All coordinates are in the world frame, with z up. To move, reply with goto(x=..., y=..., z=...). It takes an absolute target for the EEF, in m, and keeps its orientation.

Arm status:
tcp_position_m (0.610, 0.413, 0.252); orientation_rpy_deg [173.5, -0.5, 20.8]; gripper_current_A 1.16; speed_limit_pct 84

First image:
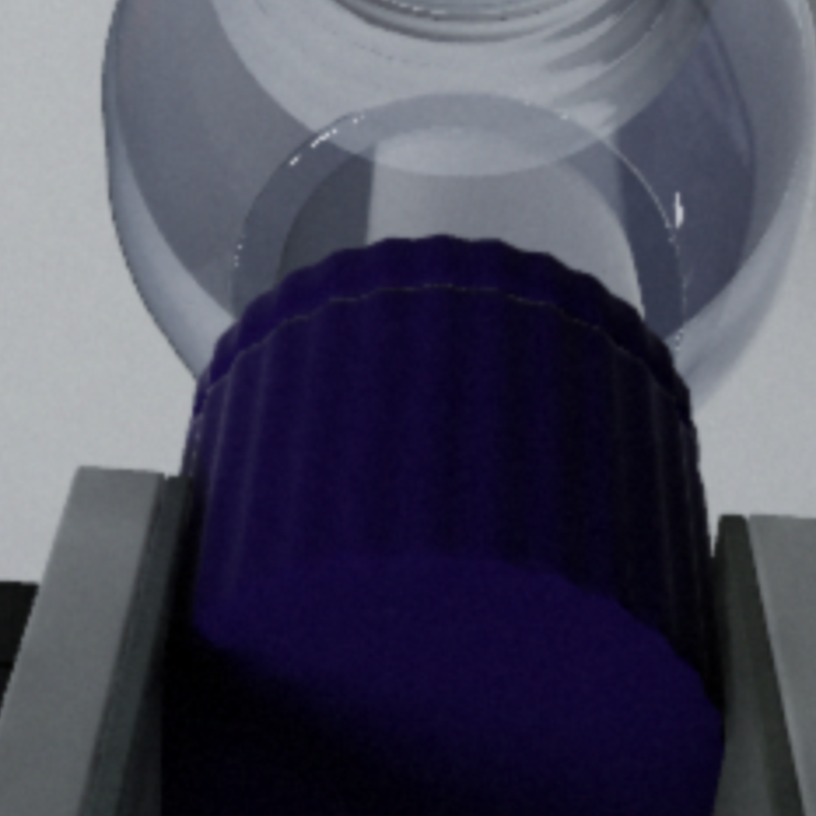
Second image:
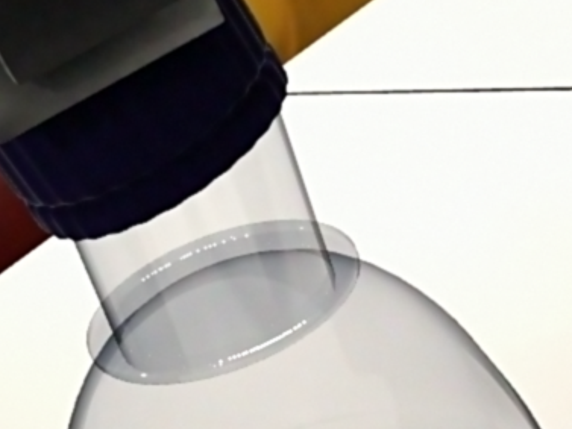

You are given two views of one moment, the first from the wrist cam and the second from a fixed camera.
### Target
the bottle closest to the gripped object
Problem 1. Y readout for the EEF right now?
0.413 m

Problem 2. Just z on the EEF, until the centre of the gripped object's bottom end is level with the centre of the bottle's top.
goto(x=0.610, y=0.413, z=0.235)
